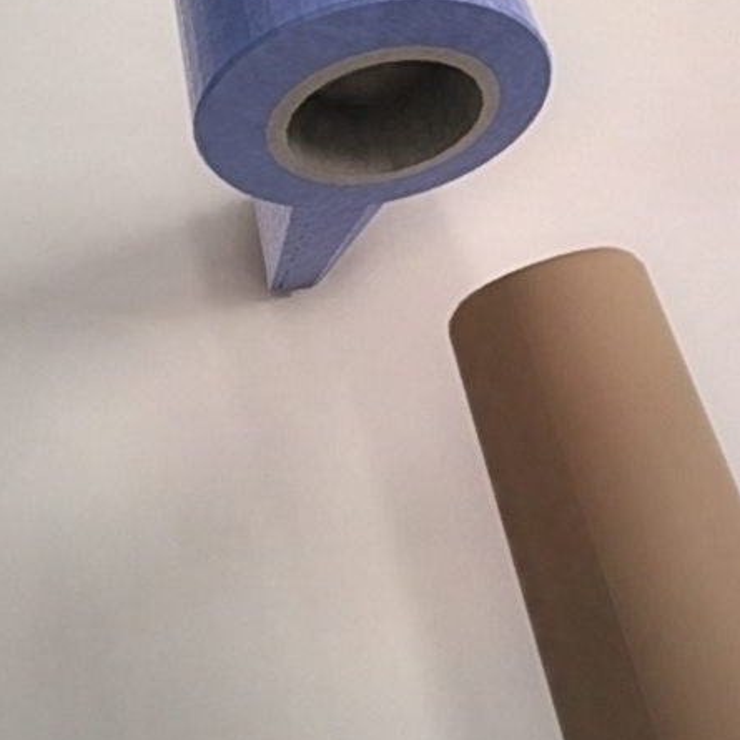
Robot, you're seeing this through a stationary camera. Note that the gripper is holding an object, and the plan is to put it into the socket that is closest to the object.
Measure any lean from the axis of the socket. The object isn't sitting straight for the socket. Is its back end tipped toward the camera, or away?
Away
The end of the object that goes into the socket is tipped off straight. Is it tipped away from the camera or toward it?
toward
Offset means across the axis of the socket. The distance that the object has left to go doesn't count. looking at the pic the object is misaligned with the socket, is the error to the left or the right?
to the right
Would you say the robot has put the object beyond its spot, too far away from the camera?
Yes
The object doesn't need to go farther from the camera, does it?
No, it doesn't.
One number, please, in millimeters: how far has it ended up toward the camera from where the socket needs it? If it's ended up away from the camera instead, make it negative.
-3.4 mm
